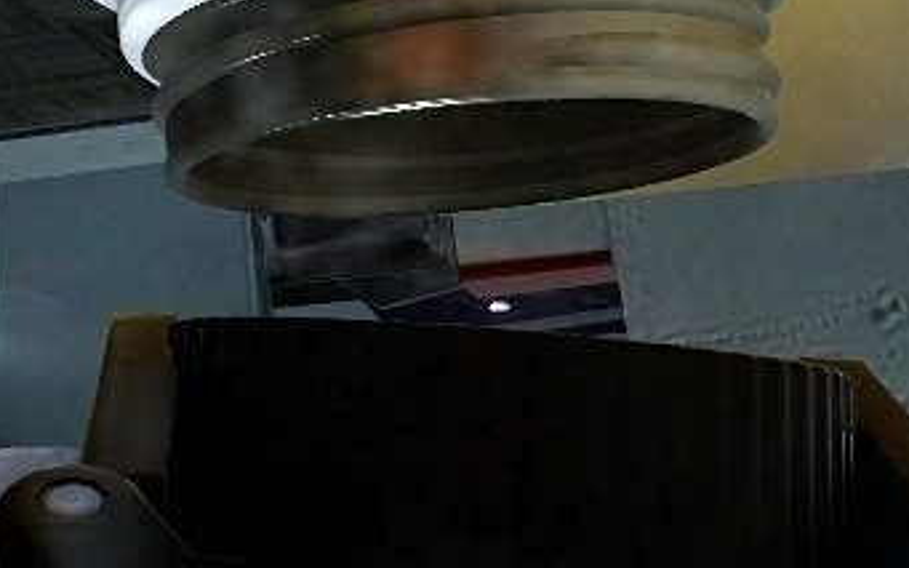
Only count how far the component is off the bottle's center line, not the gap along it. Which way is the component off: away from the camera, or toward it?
away

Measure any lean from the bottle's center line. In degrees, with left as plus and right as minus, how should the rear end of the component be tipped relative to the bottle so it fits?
-9°

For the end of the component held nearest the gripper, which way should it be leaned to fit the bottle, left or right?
right

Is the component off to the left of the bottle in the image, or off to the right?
It's off to the right.

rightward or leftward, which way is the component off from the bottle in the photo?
rightward

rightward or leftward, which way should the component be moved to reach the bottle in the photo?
leftward
